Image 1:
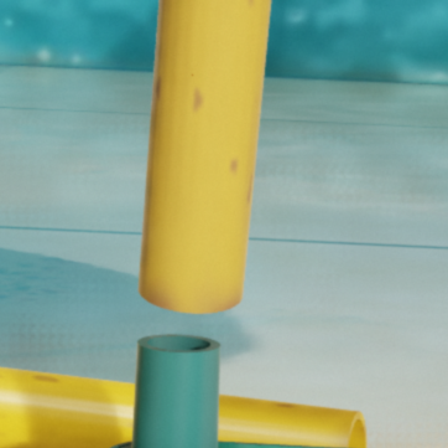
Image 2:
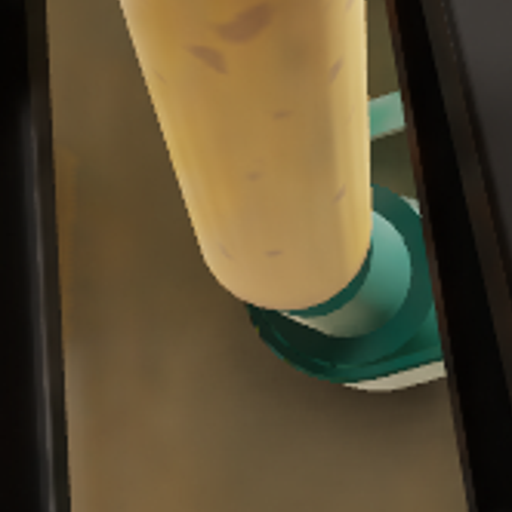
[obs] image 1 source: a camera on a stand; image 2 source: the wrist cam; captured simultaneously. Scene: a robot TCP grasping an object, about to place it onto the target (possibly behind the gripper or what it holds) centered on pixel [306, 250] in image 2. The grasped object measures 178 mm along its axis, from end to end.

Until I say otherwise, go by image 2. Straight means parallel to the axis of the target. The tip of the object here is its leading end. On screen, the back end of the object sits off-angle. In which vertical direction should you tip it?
Down
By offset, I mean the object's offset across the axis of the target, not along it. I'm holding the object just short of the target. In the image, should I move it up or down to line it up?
down
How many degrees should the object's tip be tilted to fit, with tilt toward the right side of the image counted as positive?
11°
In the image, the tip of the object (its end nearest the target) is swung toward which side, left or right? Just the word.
left
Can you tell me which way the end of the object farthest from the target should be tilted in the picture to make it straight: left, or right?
Left
